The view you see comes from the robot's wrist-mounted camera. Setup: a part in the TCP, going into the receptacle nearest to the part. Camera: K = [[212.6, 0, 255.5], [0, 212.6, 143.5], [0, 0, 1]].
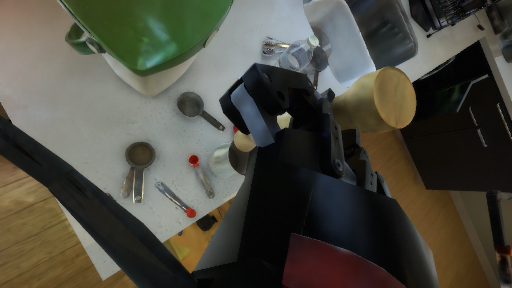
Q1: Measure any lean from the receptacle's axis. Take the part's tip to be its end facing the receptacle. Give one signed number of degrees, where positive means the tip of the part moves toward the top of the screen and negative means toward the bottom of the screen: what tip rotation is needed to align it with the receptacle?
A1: -2.9

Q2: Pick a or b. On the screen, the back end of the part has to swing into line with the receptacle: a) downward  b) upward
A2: b

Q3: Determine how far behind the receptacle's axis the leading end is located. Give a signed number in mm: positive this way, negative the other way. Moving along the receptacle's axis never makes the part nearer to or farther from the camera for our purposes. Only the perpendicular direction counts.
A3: -3.1

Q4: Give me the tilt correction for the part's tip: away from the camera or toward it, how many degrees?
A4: Toward the camera, 5.1°

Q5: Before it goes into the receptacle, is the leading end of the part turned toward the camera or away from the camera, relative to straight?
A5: away
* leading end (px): [244, 140]
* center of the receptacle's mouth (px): [248, 154]
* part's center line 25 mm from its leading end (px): [249, 138]
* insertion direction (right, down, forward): [-0.43, 0.15, 0.89]
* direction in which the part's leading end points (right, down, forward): [-0.37, 0.08, 0.93]
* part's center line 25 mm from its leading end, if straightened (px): [250, 137]
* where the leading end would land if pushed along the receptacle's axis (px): [242, 141]
